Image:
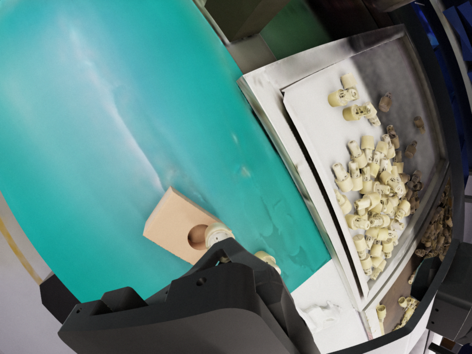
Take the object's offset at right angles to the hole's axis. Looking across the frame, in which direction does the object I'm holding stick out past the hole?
To the right.
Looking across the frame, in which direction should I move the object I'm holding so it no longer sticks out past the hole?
To the left.
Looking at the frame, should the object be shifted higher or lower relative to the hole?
Lower
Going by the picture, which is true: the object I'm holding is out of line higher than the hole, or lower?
higher
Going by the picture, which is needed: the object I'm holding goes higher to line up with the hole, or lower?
lower
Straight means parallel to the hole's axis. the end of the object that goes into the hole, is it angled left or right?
right
